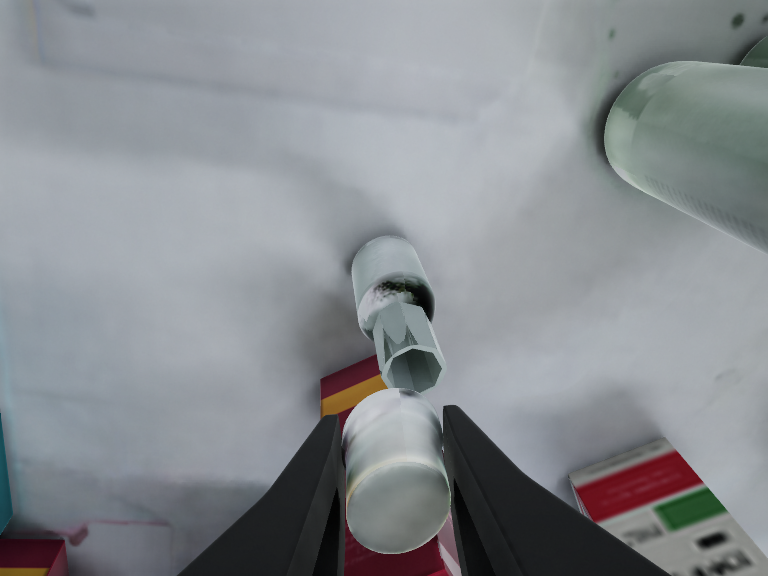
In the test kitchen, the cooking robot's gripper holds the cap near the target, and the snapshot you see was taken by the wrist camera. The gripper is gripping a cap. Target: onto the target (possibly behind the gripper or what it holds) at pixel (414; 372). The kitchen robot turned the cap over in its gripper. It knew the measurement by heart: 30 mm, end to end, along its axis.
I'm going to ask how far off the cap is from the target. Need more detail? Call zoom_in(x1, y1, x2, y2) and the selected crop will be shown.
zoom_in(180, 176, 580, 576)
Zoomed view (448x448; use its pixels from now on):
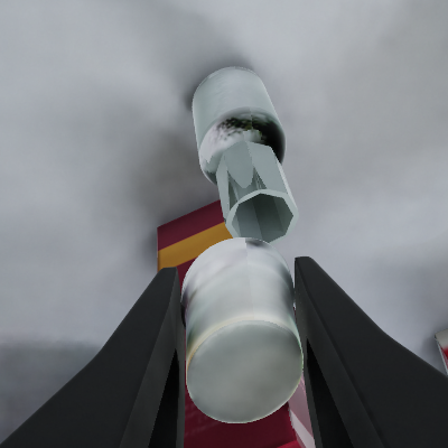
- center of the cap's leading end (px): (235, 286)
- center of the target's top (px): (262, 219)
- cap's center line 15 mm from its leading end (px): (239, 324)
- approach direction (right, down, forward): [-0.11, -0.43, 0.90]
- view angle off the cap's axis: 26 degrees
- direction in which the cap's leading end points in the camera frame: [-0.03, -0.19, 0.98]
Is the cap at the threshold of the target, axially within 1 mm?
no
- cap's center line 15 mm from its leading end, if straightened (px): (246, 342)
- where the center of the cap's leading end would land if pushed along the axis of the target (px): (224, 221)
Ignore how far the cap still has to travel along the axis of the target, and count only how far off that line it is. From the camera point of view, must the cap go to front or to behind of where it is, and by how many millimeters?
To behind, 2 mm
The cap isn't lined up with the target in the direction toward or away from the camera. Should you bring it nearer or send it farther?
Farther
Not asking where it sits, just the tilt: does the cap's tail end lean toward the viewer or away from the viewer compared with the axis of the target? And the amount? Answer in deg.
15 degrees toward
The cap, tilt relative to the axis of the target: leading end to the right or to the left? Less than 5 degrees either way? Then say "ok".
ok
